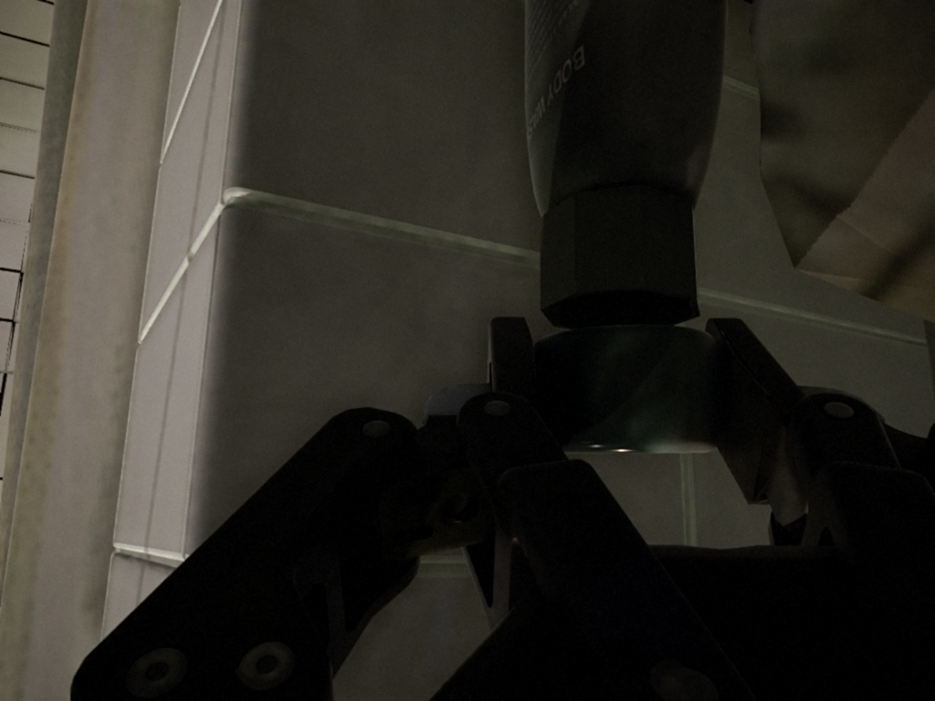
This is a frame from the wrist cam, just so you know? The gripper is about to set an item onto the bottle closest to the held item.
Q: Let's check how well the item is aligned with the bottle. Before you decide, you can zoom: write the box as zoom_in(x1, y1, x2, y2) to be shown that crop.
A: zoom_in(470, 210, 770, 510)
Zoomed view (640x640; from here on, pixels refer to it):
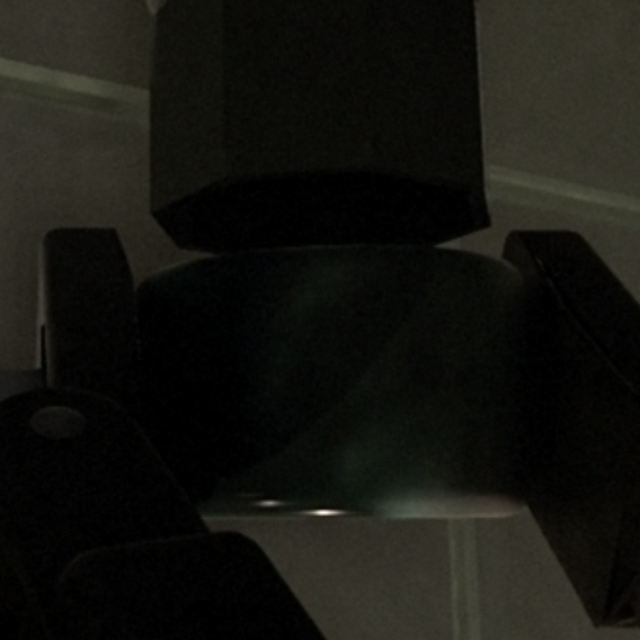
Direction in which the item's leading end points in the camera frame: [0.00, -0.99, 0.11]
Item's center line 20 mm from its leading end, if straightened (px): (331, 480)

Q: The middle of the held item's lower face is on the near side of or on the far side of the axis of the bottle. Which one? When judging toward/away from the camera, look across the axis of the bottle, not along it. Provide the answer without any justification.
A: Far side

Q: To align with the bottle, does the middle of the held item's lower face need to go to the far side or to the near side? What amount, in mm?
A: Near side, 5.5 mm
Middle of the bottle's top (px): (323, 220)
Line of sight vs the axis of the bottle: 74°

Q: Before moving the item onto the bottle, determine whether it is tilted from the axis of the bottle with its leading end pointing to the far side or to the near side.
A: Near side

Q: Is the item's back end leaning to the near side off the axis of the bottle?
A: No
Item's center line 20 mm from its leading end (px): (330, 482)
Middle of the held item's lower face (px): (324, 269)
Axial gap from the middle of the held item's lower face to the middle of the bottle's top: 3.2 mm
